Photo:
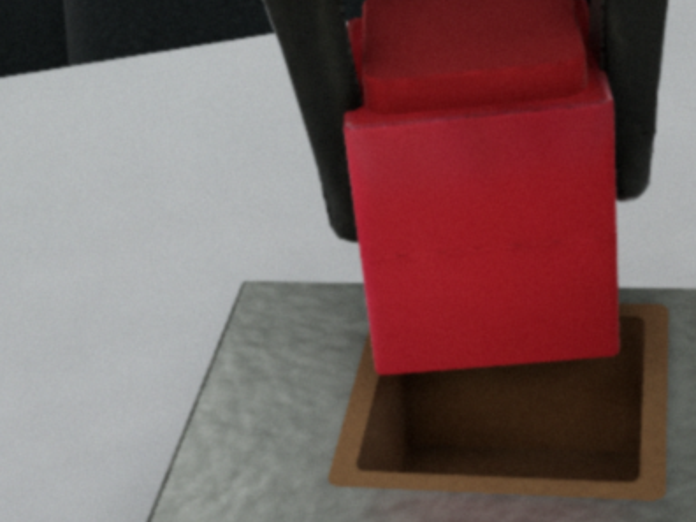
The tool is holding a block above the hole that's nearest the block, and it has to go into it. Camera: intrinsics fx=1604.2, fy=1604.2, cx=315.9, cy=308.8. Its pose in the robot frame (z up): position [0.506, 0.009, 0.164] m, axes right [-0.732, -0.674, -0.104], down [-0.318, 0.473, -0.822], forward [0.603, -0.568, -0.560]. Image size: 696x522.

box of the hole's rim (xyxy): [354, 311, 645, 482]
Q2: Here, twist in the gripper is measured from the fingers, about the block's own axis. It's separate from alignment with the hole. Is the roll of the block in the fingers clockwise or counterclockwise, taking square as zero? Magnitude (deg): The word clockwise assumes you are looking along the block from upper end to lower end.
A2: clockwise, 6°
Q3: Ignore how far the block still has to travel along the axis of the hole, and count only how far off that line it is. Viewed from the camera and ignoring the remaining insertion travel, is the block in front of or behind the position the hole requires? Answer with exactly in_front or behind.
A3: behind
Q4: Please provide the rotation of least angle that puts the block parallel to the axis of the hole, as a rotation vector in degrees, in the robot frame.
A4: [1, -1, 0]
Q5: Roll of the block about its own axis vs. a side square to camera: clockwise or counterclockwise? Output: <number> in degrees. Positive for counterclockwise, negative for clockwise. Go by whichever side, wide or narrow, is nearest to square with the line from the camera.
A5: 1
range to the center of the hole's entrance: 21.4 cm
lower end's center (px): (489, 297)
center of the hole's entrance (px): (507, 389)
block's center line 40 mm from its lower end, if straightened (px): (475, 28)
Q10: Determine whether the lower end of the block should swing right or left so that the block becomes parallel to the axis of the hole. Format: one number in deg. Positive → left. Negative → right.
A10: 1
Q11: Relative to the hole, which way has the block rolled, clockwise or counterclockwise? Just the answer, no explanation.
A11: counterclockwise
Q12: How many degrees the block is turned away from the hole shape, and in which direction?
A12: 9° counterclockwise
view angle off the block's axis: 56°
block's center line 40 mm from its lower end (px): (469, 29)
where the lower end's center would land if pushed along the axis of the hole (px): (491, 332)
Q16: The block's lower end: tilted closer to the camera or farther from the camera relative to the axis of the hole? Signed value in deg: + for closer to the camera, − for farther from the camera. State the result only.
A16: 0
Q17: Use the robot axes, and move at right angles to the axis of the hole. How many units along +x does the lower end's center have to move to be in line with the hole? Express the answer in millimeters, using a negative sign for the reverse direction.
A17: -9.6
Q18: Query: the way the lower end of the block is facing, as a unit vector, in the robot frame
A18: [-0.01, -0.02, -1.00]
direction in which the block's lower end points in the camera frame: [0.12, 0.82, 0.56]
